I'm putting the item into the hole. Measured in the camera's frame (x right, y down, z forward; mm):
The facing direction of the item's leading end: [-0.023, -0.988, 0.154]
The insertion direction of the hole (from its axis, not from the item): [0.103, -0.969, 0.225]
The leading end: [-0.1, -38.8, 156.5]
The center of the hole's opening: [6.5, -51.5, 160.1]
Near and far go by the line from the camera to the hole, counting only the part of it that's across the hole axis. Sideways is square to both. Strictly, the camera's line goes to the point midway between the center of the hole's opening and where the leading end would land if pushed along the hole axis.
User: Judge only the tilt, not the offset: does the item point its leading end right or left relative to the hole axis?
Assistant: Left
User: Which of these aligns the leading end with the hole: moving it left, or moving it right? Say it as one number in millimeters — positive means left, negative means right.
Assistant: -5
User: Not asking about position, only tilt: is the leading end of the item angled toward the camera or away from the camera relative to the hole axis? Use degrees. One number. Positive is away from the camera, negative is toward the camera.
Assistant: -4
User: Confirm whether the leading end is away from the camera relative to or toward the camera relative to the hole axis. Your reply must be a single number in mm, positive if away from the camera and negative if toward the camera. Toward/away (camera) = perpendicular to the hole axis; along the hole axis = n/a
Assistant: 0
